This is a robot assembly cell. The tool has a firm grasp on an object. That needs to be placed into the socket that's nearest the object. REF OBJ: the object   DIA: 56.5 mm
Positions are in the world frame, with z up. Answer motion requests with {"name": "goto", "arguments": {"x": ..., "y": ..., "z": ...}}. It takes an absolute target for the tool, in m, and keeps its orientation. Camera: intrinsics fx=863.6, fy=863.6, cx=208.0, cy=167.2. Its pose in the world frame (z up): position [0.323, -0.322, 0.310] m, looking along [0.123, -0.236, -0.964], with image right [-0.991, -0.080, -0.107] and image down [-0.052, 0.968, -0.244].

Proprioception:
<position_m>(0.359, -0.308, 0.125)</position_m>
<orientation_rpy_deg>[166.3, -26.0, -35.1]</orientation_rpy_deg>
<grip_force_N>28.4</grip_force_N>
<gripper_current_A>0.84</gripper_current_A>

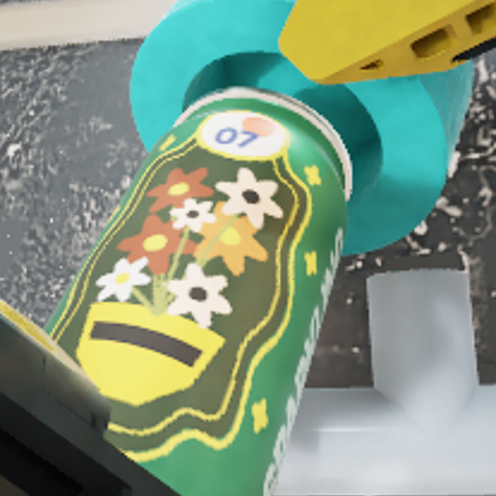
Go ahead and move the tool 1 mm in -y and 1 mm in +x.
{"name": "goto", "arguments": {"x": 0.360, "y": -0.309, "z": 0.125}}
